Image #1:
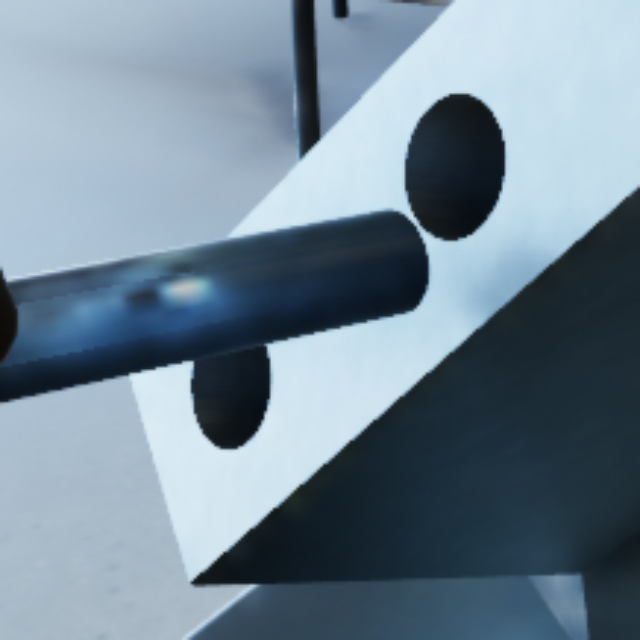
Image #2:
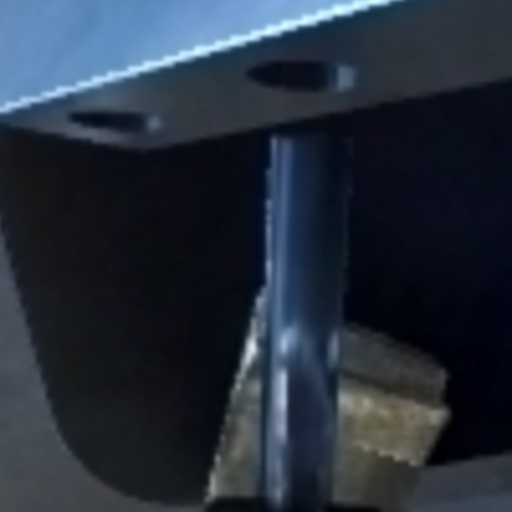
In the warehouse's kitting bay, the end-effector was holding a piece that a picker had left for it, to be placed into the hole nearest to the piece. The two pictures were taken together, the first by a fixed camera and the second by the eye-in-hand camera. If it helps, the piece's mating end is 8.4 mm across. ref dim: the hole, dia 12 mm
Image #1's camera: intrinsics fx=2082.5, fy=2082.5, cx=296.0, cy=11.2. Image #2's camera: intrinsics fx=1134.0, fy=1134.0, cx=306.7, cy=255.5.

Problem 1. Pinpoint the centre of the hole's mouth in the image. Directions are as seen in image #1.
[453, 166]
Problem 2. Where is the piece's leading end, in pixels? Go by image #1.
[398, 260]
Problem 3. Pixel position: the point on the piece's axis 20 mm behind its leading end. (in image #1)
[187, 303]
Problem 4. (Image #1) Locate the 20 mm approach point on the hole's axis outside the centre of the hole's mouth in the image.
[259, 140]
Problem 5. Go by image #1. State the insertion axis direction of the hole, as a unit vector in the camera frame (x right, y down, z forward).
[0.78, 0.14, 0.61]
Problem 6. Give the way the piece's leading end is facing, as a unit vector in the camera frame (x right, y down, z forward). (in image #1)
[0.81, -0.09, 0.58]
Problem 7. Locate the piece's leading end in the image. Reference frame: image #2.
[311, 136]
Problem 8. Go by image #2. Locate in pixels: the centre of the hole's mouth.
[306, 76]
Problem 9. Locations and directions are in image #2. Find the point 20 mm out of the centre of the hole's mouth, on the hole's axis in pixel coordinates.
[298, 278]
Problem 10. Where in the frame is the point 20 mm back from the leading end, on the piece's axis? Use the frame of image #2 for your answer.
[303, 322]
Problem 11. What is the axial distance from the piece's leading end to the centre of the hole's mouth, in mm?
4 mm
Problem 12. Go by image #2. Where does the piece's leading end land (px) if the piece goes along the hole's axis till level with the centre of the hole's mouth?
[313, 96]
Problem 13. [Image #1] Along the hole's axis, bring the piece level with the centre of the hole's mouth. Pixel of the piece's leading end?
[438, 264]
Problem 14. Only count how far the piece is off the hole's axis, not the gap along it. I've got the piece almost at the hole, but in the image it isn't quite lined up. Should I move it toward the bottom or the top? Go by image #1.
top
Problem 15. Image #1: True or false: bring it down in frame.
False
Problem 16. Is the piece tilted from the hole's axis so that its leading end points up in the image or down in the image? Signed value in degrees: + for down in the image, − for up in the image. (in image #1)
-13
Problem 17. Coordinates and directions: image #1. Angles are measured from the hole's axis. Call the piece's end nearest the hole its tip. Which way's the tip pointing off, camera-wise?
Toward the camera.
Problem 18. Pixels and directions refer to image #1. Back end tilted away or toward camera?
away
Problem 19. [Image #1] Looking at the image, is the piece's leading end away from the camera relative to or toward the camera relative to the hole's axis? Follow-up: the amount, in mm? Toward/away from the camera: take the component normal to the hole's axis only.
away, 1 mm
